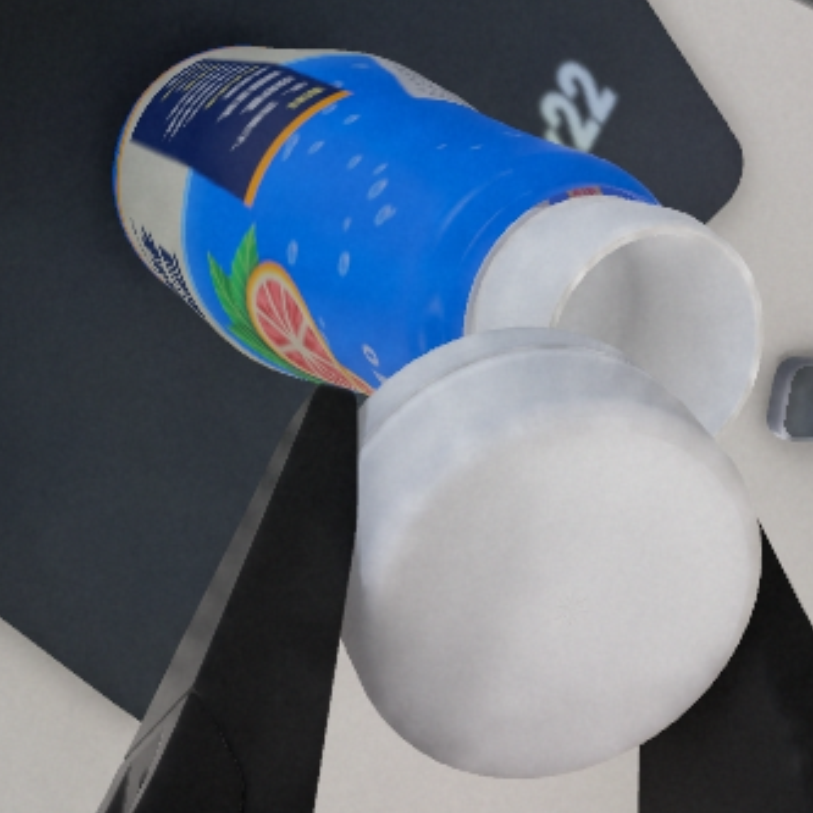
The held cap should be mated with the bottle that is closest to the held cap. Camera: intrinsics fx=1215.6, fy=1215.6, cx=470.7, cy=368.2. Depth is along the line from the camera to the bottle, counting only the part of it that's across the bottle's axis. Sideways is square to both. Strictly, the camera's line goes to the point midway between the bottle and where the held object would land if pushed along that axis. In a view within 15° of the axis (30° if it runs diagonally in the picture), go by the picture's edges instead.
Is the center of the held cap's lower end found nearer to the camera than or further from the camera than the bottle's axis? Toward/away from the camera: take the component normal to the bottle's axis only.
nearer
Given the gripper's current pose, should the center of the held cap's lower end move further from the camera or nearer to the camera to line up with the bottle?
further
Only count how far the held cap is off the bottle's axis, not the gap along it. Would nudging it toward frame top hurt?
No
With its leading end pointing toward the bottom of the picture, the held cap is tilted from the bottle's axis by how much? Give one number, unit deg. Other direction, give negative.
-10
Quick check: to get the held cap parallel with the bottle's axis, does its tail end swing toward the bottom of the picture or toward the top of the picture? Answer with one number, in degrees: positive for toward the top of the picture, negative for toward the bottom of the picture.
10
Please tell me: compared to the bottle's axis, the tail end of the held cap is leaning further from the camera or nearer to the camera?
nearer
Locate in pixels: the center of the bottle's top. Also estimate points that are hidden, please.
(654, 352)
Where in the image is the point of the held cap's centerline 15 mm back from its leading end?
(551, 578)
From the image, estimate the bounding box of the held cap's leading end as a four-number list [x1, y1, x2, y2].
[311, 322, 683, 670]
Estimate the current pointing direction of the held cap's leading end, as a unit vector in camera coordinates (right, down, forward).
[-0.27, -0.36, 0.89]
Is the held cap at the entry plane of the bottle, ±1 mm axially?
no
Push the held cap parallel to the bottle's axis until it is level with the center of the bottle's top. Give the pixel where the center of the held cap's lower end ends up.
(450, 463)
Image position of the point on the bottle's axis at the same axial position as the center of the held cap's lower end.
(724, 381)
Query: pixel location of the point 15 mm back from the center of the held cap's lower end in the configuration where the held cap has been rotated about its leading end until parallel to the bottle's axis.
(574, 560)
